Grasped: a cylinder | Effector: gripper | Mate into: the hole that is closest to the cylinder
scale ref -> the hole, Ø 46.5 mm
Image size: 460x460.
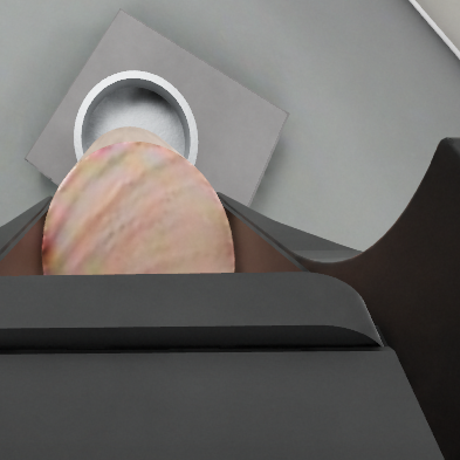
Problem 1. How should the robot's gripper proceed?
Swing the cylinder's top 6.3° toward the top of the picture, pivoting on its lower end. Shift the cylinder 2.4 mm to the right and 18.6 mm toward the top of the picture. Then push it straight in.
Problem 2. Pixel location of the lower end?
(131, 186)
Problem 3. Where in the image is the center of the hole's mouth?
(135, 135)
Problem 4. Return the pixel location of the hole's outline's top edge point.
(133, 77)
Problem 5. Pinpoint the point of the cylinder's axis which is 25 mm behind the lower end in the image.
(132, 197)
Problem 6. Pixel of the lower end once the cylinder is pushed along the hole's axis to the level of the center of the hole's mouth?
(131, 186)
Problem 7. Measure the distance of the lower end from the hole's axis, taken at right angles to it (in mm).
18.8
